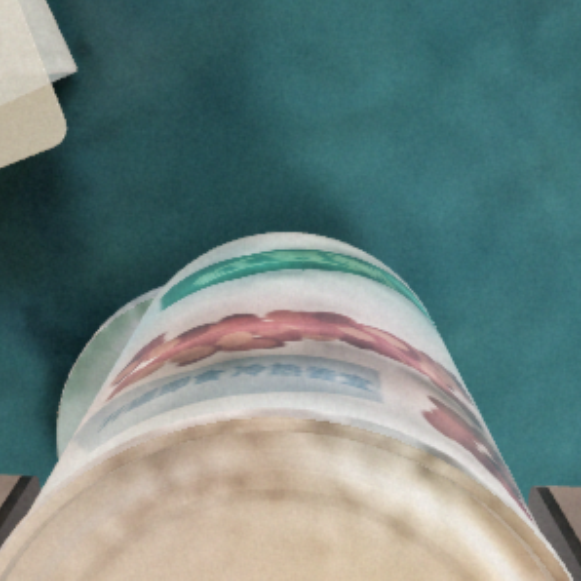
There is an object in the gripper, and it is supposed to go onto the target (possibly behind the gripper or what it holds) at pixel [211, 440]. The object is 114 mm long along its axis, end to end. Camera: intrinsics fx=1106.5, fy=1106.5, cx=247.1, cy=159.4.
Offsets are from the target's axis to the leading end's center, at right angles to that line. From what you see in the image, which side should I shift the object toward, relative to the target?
The left
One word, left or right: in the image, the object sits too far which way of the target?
right
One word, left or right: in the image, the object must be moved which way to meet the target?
left
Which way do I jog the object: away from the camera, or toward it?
away
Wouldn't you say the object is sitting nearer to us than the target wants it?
Yes
